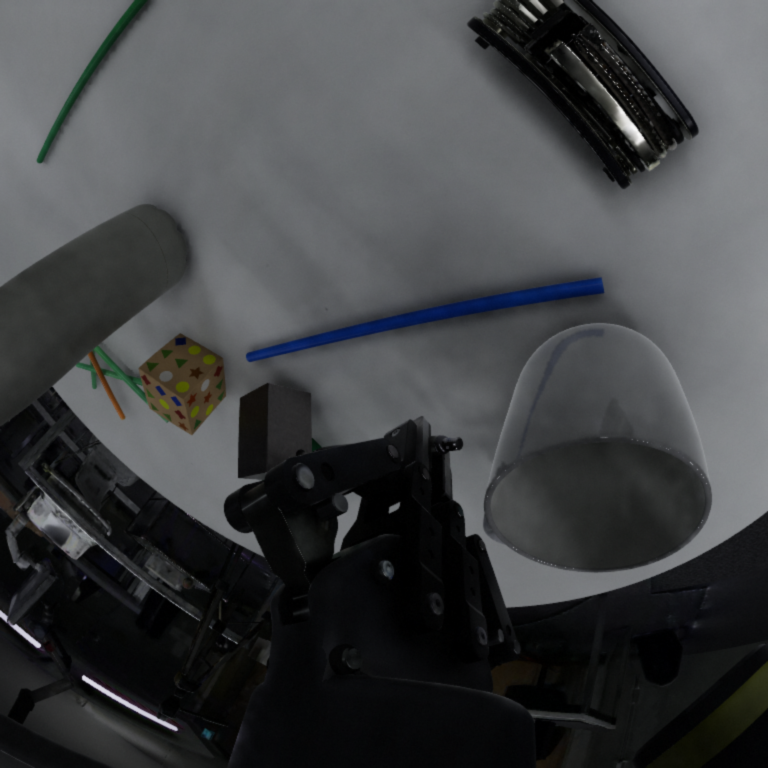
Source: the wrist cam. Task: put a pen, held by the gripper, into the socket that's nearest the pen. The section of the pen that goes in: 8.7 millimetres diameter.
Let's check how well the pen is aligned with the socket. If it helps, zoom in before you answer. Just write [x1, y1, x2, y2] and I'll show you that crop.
[260, 410, 360, 510]
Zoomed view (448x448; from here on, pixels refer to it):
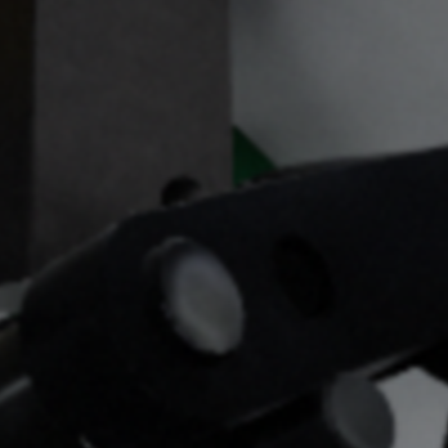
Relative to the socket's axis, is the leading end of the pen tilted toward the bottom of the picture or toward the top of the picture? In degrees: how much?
Unclear from this view: somewhere between 25° up and 8° down. A closer look or another angle would help.
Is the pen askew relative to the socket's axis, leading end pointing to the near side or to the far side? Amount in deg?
Hard to tell from this view: somewhere between 11° to the near side and 22° to the far side. A closer look or another angle would help.
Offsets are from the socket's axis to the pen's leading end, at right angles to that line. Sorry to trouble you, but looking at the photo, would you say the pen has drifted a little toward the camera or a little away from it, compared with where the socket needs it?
away
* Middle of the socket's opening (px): (185, 206)
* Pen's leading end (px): (243, 191)
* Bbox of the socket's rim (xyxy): [160, 176, 210, 237]
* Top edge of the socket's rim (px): (178, 176)
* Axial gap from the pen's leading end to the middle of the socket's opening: 12.9 mm
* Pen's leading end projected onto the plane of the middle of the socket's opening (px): (195, 203)
